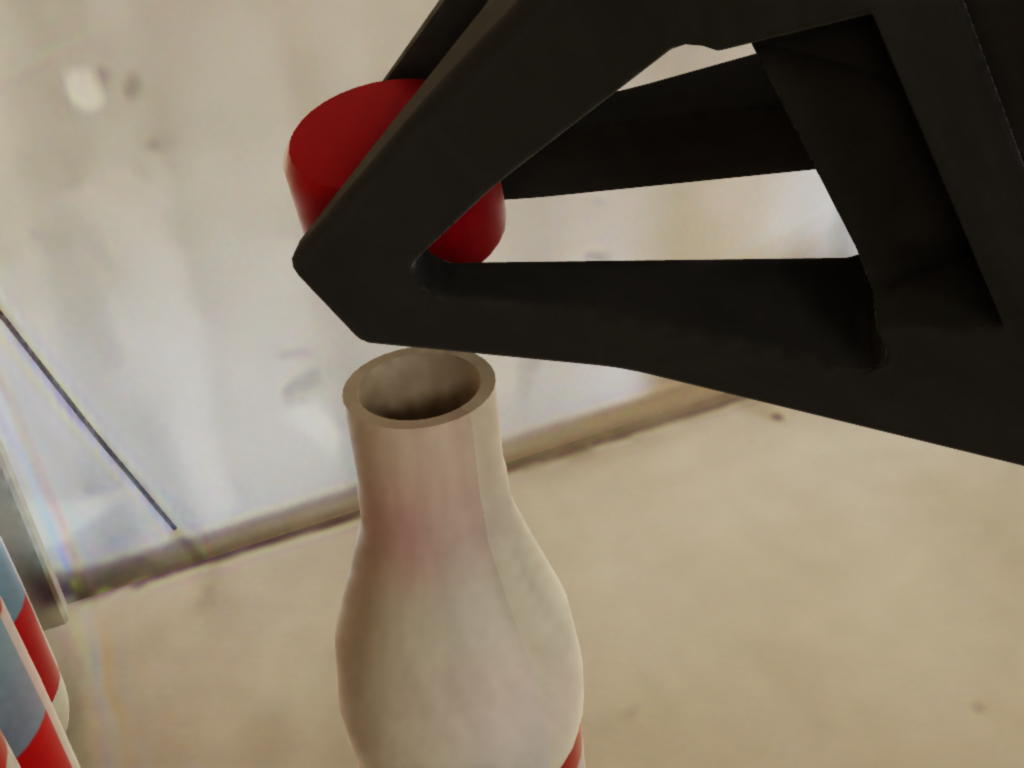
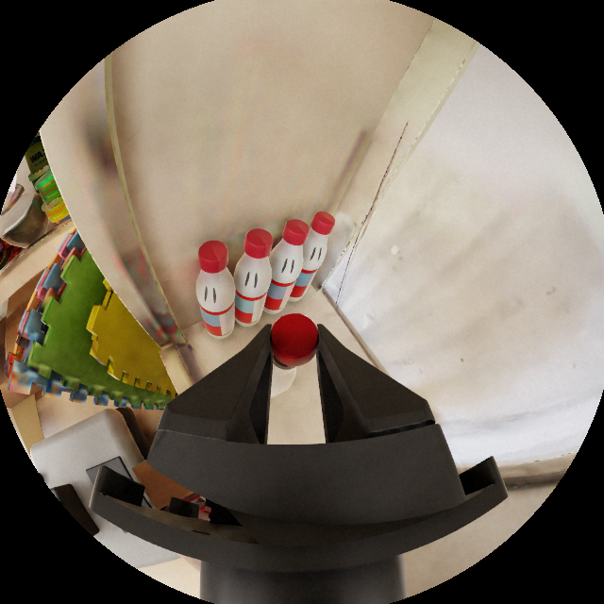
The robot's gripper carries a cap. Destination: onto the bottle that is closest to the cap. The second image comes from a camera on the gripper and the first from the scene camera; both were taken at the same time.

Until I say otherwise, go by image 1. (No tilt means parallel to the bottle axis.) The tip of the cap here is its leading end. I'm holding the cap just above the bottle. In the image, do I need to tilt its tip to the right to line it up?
No
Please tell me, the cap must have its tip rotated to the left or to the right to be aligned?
To the left.
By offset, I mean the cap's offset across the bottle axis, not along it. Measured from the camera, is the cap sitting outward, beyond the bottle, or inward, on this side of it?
Inward
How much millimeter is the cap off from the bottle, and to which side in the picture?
1 mm to the right
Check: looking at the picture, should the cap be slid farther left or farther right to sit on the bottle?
Farther left
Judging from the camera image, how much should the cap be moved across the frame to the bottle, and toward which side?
1 mm toward the left
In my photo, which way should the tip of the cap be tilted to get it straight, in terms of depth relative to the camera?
Toward the camera
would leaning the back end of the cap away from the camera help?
yes
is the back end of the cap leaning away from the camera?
no
